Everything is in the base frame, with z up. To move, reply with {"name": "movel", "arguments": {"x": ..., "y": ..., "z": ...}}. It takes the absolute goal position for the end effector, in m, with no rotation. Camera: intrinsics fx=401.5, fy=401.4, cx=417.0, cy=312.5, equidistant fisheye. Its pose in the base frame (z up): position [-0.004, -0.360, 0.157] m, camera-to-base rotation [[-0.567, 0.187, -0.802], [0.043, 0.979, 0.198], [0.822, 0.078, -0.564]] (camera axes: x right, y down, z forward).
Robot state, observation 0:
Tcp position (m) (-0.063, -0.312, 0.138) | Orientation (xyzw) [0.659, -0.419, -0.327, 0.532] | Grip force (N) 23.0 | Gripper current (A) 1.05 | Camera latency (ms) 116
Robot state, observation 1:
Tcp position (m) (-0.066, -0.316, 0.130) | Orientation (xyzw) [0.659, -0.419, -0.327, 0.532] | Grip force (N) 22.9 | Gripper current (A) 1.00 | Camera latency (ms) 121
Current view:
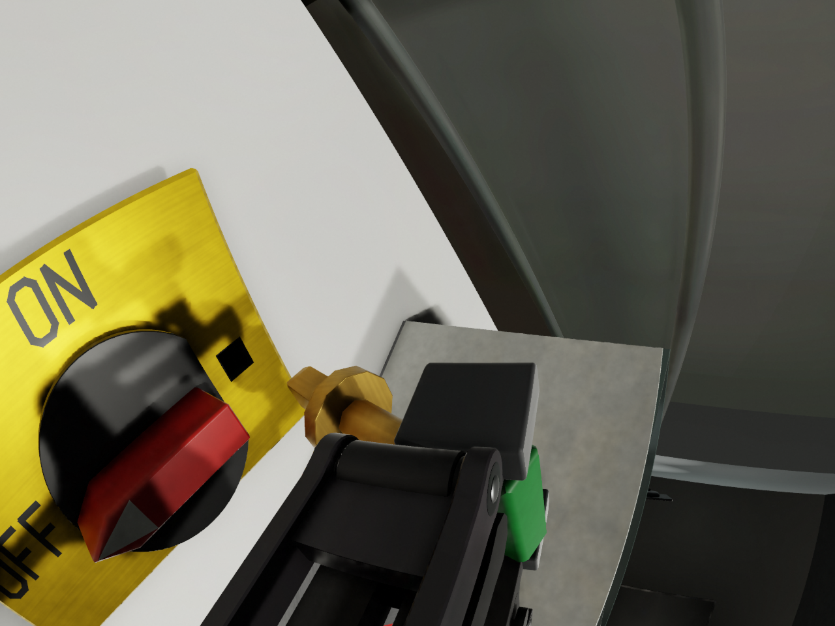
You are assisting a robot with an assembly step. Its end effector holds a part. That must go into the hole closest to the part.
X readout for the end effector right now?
-0.066
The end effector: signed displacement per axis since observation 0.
(-0.003, -0.004, -0.008)
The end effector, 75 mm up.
{"name": "movel", "arguments": {"x": -0.066, "y": -0.316, "z": 0.205}}
